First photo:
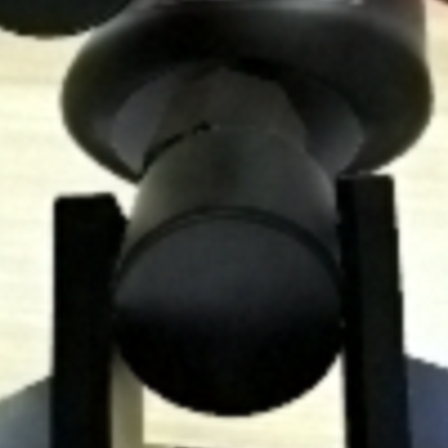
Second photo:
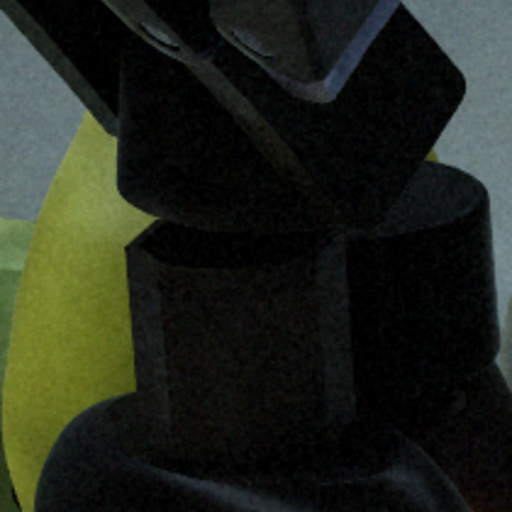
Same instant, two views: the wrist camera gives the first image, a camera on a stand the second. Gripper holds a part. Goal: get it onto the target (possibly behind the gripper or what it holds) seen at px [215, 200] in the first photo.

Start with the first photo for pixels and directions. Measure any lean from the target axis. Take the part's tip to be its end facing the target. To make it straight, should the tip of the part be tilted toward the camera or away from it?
The tip should be tilted 5° toward the camera.
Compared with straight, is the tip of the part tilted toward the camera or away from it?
The tip is tilted 5° away from the camera.
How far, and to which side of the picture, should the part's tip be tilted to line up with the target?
4° to the right
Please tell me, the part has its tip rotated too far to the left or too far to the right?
Too far to the left.
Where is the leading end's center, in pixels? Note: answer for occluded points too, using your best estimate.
(235, 225)
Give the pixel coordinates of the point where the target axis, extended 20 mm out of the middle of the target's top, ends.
(194, 269)
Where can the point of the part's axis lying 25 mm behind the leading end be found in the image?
(229, 312)
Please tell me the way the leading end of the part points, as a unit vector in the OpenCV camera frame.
[0.06, -0.40, 0.91]
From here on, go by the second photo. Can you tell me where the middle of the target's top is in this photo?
(234, 238)
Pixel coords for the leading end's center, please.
(248, 190)
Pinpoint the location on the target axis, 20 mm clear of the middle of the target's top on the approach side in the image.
(222, 72)
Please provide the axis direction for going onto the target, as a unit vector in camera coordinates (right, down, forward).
[0.08, 0.95, 0.30]
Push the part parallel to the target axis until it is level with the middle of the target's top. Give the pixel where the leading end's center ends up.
(252, 245)
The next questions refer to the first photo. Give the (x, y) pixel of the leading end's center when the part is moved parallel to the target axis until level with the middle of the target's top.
(240, 204)
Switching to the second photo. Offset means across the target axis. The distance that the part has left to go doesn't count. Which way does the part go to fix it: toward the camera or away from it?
Away from the camera, 3.3 mm.
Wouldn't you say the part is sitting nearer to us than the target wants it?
Yes
